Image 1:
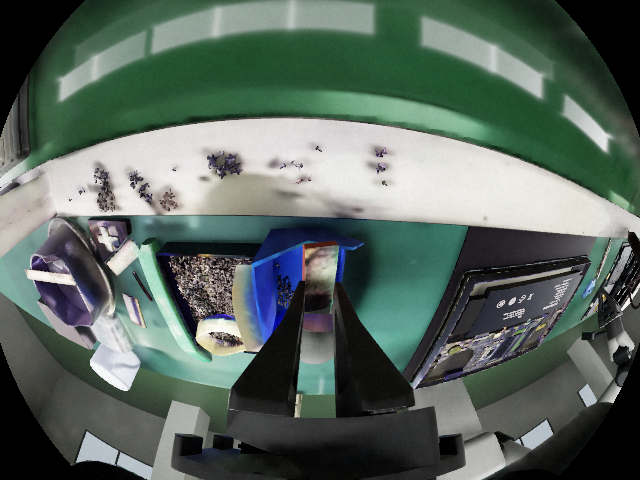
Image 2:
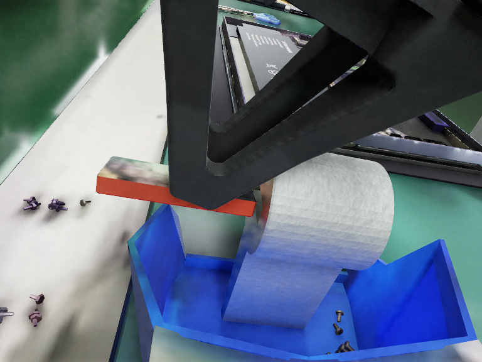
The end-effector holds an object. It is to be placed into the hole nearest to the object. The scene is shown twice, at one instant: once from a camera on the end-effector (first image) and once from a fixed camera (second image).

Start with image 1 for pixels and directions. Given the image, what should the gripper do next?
Roll the object 15° clockwise, as seen from its back end. Then slide it straight in.
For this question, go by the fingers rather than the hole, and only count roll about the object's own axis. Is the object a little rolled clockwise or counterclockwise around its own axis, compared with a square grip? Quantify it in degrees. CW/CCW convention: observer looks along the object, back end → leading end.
17° counterclockwise
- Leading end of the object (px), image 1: (317, 307)
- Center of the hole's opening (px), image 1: (316, 309)
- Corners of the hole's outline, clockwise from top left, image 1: (301, 305), (331, 306), (332, 314), (301, 313)
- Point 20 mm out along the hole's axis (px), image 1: (319, 286)
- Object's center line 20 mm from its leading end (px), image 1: (318, 283)
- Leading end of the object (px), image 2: (251, 197)
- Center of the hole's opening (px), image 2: (257, 197)
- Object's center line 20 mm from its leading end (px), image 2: (191, 187)
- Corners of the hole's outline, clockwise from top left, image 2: (258, 172), (262, 208), (257, 225), (253, 188)
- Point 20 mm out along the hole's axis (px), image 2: (198, 188)
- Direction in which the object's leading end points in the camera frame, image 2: [0.97, 0.17, 0.18]
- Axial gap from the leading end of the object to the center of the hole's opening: 2.2 mm
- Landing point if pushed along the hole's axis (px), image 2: (257, 198)
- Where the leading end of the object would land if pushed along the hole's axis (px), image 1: (316, 309)
